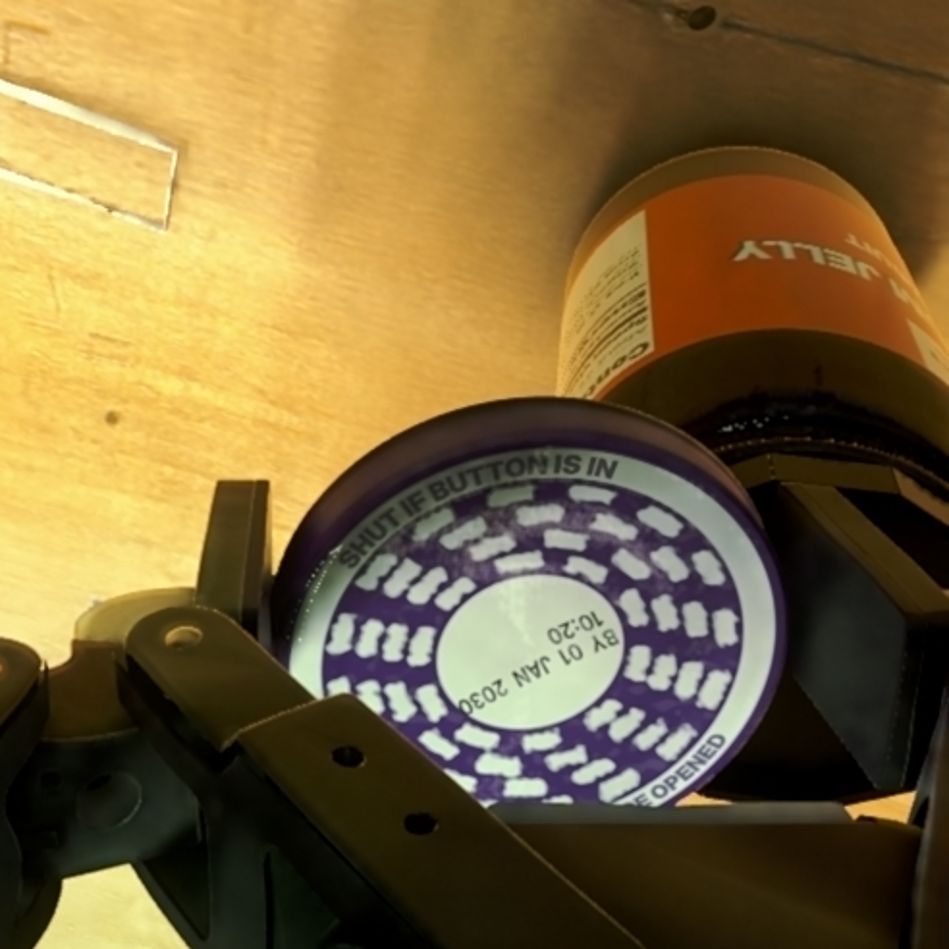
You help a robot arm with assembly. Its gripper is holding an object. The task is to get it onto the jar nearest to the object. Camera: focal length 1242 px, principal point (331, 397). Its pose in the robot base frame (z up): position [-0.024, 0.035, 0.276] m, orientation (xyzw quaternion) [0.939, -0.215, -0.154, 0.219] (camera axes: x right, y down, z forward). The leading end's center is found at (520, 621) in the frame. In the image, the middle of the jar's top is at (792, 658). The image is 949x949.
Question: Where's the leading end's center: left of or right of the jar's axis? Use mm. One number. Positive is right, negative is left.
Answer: -35.9

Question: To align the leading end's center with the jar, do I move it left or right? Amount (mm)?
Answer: 35.9 mm right

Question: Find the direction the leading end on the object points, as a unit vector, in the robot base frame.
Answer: [-0.24, 0.06, -0.97]

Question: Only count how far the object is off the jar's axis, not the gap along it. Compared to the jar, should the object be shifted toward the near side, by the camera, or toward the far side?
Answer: Toward the far side, 17.9 mm.

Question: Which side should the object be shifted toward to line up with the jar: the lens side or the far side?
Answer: the far side

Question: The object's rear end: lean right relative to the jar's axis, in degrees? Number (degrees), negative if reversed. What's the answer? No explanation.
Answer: 14

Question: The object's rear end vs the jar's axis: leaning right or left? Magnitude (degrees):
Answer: 14 degrees right

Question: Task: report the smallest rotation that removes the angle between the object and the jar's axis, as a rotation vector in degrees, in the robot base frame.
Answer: [-3, -14, 0]

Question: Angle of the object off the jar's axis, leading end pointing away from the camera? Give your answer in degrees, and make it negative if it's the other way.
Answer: 1

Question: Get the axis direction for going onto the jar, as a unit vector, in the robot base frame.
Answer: [0.00, 0.00, -1.00]

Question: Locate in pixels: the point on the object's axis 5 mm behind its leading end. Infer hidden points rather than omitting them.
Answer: (527, 644)

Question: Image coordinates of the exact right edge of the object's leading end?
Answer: (771, 582)

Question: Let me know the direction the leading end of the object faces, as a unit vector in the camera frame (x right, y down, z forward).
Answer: [-0.04, -0.43, 0.90]

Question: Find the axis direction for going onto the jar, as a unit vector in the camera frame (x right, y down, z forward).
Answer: [0.19, -0.48, 0.86]

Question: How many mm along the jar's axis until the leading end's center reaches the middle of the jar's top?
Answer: 14.0 mm

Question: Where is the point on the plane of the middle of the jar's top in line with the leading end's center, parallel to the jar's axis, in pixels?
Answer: (526, 559)

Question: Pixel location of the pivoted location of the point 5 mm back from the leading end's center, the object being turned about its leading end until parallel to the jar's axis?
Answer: (517, 646)
